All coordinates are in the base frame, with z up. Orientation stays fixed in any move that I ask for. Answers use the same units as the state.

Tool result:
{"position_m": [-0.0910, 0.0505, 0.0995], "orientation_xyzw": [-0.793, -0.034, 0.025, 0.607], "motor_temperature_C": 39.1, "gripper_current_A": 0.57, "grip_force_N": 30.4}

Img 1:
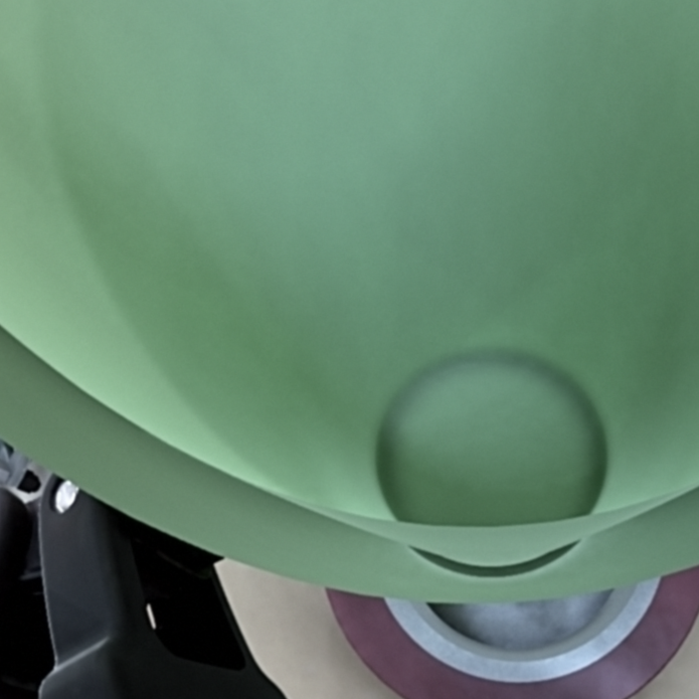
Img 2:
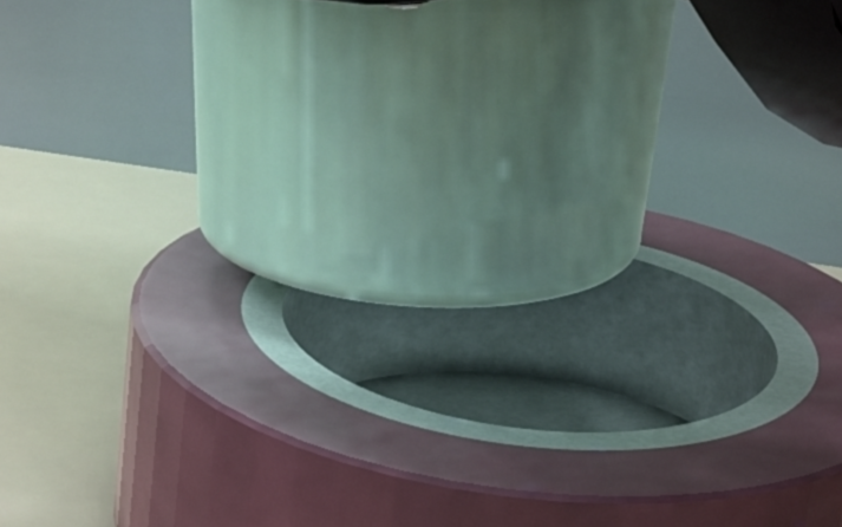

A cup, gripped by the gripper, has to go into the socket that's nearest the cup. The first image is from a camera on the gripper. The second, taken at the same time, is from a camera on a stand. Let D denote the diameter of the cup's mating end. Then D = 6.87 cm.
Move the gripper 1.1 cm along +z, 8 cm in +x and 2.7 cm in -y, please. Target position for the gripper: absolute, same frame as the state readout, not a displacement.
[-0.0110, 0.0235, 0.1105]
